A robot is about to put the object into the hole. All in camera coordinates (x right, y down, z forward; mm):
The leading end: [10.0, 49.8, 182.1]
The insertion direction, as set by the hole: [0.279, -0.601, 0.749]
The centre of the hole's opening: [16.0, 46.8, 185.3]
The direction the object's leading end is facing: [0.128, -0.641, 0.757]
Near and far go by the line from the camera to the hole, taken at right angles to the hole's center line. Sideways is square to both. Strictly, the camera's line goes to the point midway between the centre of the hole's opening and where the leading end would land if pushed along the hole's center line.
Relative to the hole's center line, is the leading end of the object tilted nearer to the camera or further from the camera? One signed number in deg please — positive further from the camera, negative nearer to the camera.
0
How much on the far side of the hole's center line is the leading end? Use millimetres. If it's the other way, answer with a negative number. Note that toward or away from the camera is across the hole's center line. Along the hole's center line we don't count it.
0.9
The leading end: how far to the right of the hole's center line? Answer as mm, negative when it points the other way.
-4.5
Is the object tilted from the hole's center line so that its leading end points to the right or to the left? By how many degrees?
9° left
